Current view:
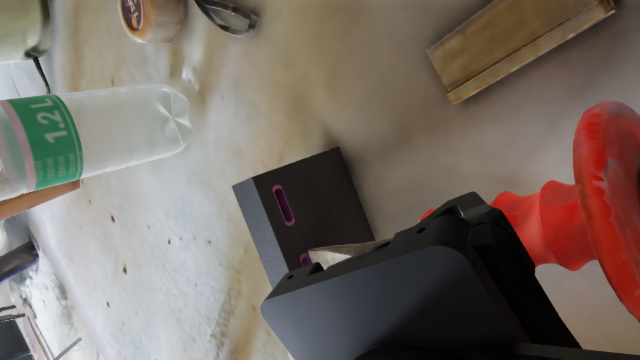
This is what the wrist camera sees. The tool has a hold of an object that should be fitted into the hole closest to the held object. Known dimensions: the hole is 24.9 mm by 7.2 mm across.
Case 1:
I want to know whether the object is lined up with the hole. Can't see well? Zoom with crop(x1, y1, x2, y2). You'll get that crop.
crop(280, 210, 380, 310)
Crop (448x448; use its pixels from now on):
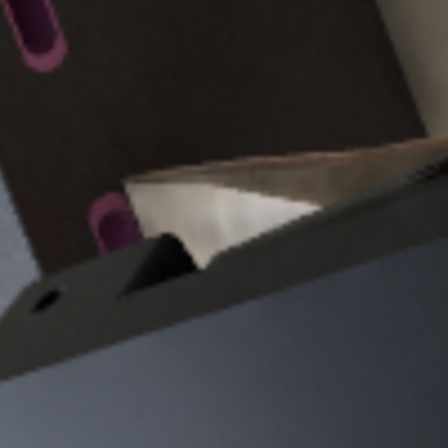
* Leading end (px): (152, 249)
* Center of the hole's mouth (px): (138, 285)
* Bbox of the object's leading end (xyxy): [120, 178, 184, 320]
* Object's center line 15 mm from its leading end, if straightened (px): (218, 240)
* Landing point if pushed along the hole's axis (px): (131, 252)
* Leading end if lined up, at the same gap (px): (158, 282)
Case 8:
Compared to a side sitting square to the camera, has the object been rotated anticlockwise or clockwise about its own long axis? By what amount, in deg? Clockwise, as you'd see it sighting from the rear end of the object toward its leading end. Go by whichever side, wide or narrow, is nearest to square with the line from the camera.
17° anticlockwise
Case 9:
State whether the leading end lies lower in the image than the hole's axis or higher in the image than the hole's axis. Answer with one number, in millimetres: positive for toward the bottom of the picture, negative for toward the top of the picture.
-5.1
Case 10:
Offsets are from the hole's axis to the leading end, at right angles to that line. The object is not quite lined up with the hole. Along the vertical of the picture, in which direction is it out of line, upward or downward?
Upward
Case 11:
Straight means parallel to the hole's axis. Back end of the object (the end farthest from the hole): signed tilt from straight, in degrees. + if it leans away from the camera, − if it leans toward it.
-7°
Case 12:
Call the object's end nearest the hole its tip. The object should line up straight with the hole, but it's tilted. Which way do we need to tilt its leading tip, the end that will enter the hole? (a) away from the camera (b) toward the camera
b
